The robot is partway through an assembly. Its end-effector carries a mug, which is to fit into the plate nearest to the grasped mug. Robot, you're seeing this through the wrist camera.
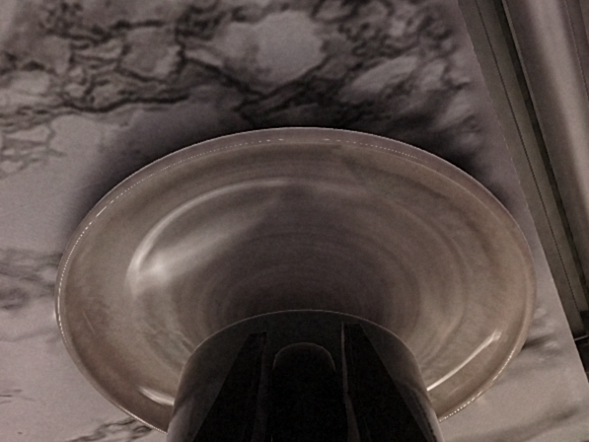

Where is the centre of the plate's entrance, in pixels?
[296, 340]
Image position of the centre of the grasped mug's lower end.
[299, 377]
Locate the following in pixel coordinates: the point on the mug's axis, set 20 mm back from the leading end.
[302, 433]
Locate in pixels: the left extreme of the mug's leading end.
[188, 381]
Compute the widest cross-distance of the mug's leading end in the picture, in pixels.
225 px
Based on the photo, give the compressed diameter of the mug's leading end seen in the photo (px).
124 px
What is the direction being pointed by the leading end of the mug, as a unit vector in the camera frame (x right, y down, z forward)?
[-0.02, -0.56, 0.83]
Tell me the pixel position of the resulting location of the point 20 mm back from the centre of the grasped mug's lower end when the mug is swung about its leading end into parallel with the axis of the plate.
[301, 431]
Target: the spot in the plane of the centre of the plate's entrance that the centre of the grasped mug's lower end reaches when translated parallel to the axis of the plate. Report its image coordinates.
[298, 354]
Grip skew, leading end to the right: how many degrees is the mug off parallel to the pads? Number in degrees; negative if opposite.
-1
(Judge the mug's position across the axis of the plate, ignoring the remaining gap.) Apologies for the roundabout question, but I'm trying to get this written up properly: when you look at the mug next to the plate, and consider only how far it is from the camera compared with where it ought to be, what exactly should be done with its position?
Move it closer to the camera
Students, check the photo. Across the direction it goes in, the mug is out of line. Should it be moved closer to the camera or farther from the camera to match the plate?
Closer
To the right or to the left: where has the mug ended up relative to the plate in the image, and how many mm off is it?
To the right, 0.6 mm
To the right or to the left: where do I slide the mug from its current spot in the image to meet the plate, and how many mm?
To the left, 0.6 mm
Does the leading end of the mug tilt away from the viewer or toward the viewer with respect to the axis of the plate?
Toward
